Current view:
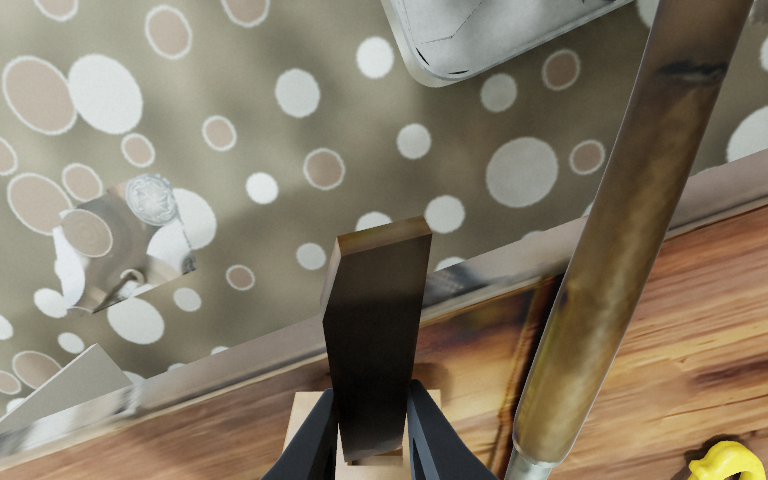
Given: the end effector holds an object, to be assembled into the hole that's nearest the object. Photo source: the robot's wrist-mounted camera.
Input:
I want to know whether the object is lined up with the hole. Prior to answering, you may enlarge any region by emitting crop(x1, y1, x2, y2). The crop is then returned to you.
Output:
crop(270, 270, 480, 480)
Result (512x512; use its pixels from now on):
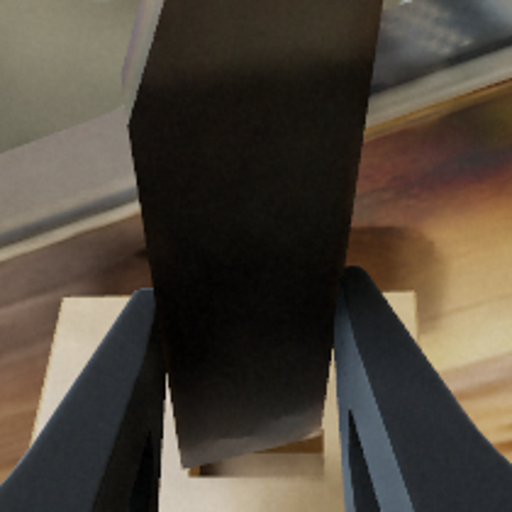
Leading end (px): (247, 431)
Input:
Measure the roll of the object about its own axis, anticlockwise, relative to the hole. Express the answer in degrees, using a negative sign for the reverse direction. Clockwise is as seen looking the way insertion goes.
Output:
14.8
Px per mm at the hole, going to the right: 6.2
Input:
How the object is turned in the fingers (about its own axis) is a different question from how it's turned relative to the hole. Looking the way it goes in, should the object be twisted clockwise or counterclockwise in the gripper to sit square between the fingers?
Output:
It should be twisted clockwise in the gripper.
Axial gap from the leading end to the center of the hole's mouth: 16.9 mm
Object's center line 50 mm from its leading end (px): (248, 251)
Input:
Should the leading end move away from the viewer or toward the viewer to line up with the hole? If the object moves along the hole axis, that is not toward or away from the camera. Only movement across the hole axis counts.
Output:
Away
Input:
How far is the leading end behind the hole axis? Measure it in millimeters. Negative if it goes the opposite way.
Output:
-3.1
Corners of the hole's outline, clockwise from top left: (192, 429), (323, 428), (324, 477), (188, 477)
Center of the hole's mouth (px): (256, 452)
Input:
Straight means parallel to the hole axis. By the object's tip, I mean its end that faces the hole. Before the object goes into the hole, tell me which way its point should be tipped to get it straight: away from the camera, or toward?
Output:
Toward
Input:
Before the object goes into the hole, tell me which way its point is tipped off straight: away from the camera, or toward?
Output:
Away
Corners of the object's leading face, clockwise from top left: (175, 427), (309, 394), (320, 436), (181, 471)
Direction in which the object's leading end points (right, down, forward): [-0.02, 0.78, 0.63]
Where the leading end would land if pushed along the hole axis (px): (258, 474)
